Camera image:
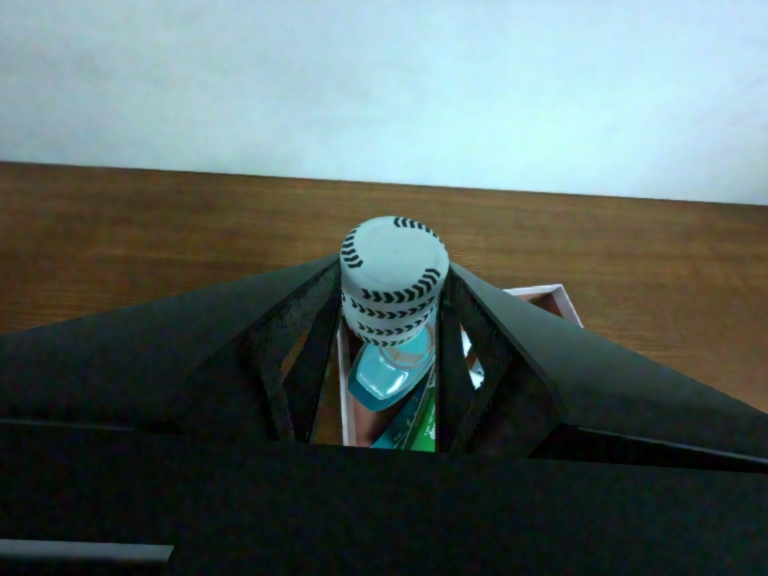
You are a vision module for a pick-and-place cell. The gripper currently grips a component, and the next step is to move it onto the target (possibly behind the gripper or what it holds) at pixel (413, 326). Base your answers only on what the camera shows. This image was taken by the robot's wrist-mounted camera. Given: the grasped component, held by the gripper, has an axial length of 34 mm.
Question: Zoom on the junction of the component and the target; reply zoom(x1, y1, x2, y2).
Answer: zoom(280, 230, 470, 420)
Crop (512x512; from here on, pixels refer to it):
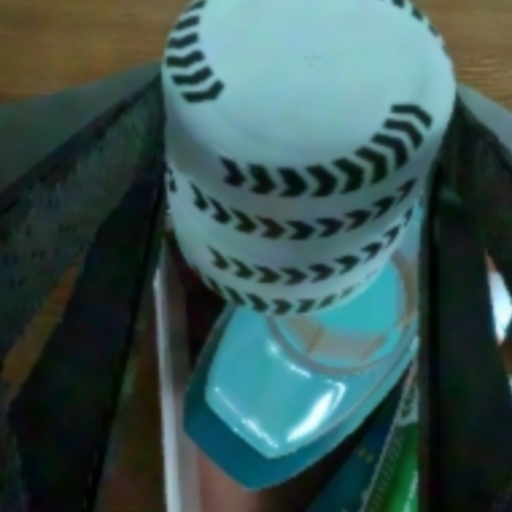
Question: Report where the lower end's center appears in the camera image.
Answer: [285, 211]
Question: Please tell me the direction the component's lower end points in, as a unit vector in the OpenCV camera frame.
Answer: [-0.07, 0.54, 0.84]
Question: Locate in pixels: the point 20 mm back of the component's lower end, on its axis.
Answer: [298, 133]
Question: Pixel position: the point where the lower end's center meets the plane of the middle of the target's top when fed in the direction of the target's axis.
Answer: [282, 233]
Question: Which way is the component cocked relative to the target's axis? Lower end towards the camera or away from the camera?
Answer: towards
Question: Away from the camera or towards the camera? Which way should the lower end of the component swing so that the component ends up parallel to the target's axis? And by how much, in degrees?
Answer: 9° away
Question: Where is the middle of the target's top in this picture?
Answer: [359, 259]
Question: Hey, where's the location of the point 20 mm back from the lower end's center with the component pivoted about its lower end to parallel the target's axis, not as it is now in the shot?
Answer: [293, 154]
